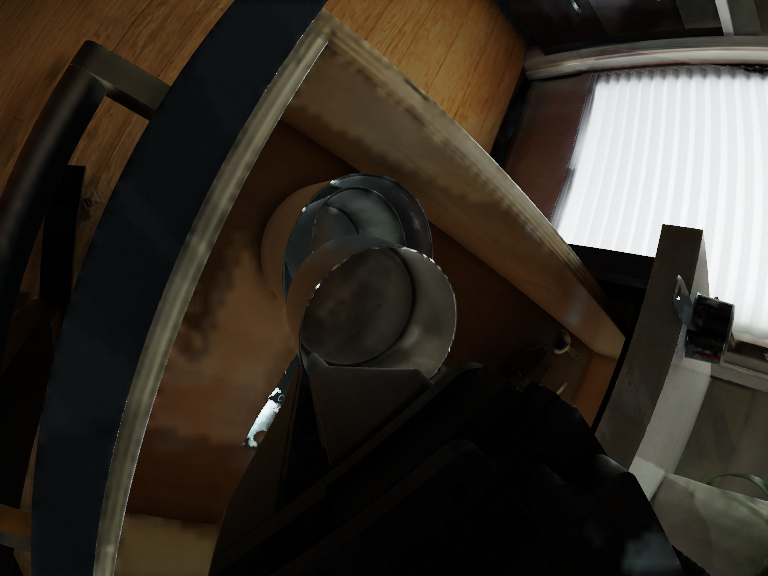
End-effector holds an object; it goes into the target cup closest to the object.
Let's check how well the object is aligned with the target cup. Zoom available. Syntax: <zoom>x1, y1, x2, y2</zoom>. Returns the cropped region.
<zoom>70, 60, 510, 500</zoom>
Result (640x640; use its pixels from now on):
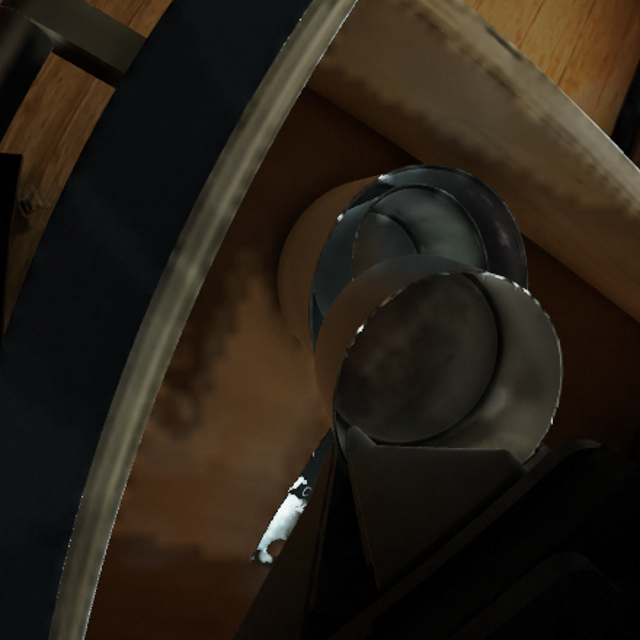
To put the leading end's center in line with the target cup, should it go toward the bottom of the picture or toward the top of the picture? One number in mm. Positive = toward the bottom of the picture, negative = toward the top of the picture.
-17.8
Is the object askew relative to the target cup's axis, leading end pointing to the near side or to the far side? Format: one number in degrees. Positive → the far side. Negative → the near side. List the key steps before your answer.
Leading end at [414, 355]
30 mm back along its center line: [460, 397]
If it were straight, that would be at [485, 385]
The difference has a component of 18.6 px to the near side
At about 3.48 px/mm, that's 18.6 / 3.48 = 5.3 mm
Its rear end leans asin(5.3 / 30) = 10° that way, so its leading end points to the far side
=> 10
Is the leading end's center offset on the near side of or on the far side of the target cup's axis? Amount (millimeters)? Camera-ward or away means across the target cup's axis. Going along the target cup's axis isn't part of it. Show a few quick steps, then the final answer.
Leading end at [414, 355], target cup at [427, 295]
Gap along the axis ≈ 30.9 mm
Pushed straight in, it lands at [361, 332]
Its miss has a component of 51.2 px to the near side
Scale that way ≈ 2.71 px/mm
Offset = 51.2 / 2.71 = 18.9 mm
=> near side, 18.9 mm
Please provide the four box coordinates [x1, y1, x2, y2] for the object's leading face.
[316, 255, 502, 445]
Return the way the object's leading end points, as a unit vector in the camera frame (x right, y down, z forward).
[-0.39, -0.26, 0.88]
